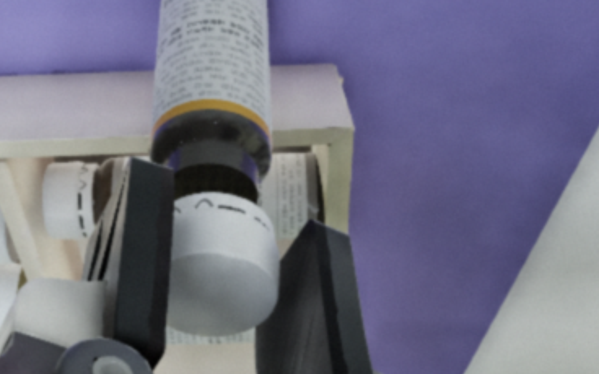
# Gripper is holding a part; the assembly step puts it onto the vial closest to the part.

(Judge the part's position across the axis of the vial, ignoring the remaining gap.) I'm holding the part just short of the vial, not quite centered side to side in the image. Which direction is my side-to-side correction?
Leftward.

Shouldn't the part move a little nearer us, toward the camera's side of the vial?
No

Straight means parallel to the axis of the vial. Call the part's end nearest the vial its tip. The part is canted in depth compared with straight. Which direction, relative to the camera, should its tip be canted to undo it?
Toward the camera

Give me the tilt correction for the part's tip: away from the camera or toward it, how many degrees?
Toward the camera, 4°

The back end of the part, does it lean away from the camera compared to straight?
No
